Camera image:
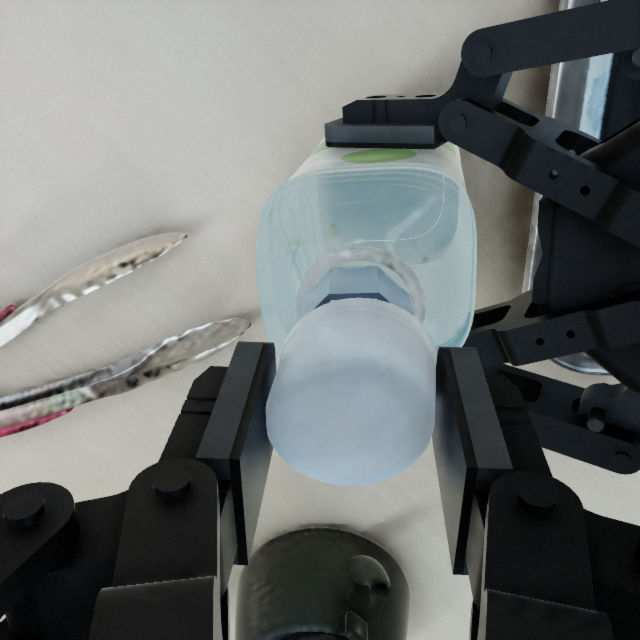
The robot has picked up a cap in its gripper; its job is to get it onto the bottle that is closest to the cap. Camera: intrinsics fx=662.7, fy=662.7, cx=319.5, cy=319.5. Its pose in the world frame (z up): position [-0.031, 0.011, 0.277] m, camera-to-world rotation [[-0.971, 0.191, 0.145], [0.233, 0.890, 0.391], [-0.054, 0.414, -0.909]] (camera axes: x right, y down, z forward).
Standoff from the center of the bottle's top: 7.8 mm
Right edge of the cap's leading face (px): [436, 364]

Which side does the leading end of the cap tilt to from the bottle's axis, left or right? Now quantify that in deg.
Right, 0.5°

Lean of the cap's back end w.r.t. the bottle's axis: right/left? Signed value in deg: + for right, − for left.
-0.5

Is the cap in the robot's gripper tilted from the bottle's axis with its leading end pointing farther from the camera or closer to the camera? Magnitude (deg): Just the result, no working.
Closer, 8.2°

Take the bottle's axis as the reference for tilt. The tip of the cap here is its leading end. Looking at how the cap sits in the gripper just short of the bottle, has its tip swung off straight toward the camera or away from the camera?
Its tip has swung 8.2° toward the camera.

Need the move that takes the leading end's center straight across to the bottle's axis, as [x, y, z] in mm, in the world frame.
[0.6, 0.2, 0.0]
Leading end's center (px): [358, 363]
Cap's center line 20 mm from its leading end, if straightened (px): [358, 415]

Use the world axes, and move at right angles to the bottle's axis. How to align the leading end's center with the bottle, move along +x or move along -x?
+x
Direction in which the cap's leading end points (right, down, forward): [0.06, -0.54, 0.84]
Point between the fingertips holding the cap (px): [354, 401]
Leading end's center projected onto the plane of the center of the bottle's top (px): [358, 346]
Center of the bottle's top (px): [356, 347]
